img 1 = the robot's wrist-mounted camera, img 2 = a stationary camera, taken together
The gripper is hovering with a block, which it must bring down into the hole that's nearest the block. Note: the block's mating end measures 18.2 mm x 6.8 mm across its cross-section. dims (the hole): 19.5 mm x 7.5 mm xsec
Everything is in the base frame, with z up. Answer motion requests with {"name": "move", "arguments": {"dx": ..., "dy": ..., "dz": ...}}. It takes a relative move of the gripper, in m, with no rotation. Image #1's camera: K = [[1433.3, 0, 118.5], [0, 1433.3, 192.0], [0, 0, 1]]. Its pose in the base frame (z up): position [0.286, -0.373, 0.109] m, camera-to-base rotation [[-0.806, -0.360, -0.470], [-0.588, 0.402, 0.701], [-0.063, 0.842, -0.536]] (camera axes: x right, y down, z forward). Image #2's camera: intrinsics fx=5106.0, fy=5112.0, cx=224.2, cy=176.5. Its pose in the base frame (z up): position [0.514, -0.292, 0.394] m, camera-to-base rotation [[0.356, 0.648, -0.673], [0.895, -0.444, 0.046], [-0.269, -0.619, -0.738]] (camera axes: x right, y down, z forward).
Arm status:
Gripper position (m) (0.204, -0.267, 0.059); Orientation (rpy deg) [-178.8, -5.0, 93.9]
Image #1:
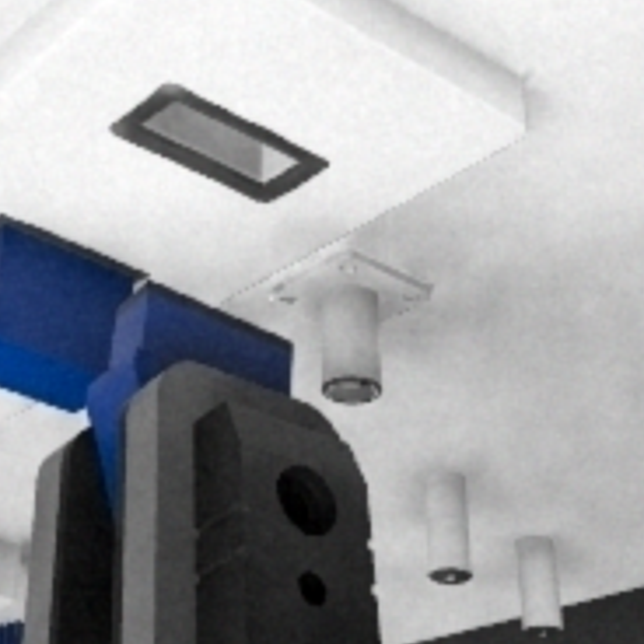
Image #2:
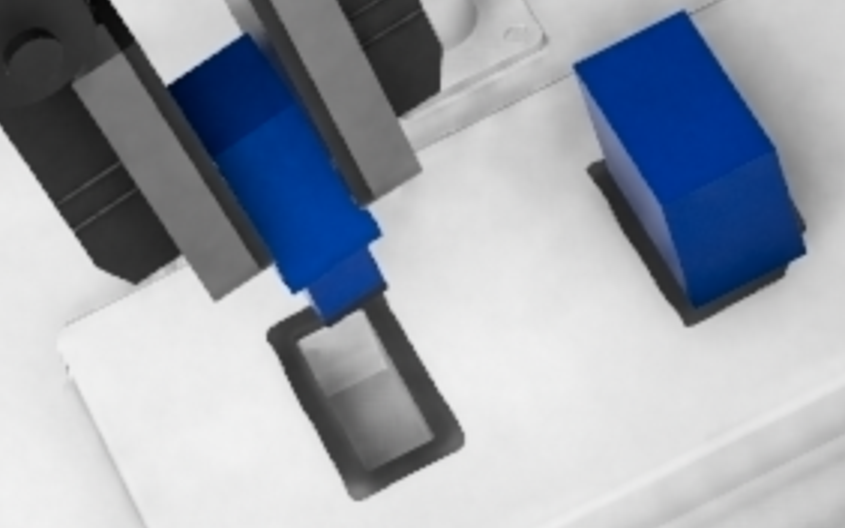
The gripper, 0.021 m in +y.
{"name": "move", "arguments": {"dx": 0.000, "dy": 0.021, "dz": 0.000}}

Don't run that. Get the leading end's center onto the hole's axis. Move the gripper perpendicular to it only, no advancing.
{"name": "move", "arguments": {"dx": -0.001, "dy": -0.001, "dz": 0.000}}
